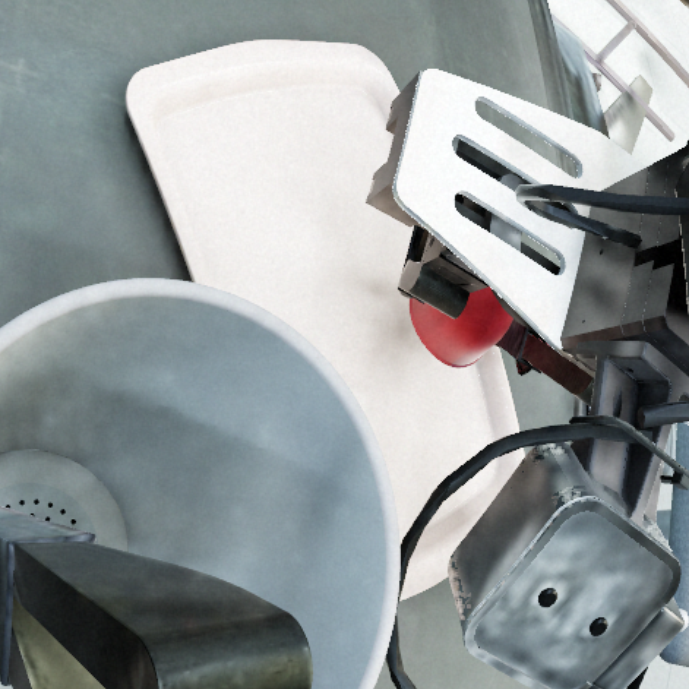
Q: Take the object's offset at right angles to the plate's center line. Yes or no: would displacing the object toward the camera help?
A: Yes
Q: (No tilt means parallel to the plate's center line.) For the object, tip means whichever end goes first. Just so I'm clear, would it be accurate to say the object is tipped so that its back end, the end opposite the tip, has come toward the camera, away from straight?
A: Yes
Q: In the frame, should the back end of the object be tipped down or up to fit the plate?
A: down
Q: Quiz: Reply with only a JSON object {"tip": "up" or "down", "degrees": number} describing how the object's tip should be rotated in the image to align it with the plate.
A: {"tip": "up", "degrees": 10}
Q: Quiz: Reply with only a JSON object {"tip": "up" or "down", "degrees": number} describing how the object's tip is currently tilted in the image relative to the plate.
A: {"tip": "down", "degrees": 10}
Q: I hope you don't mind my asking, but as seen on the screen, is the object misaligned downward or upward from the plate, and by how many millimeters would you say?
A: Downward, 16.7 mm
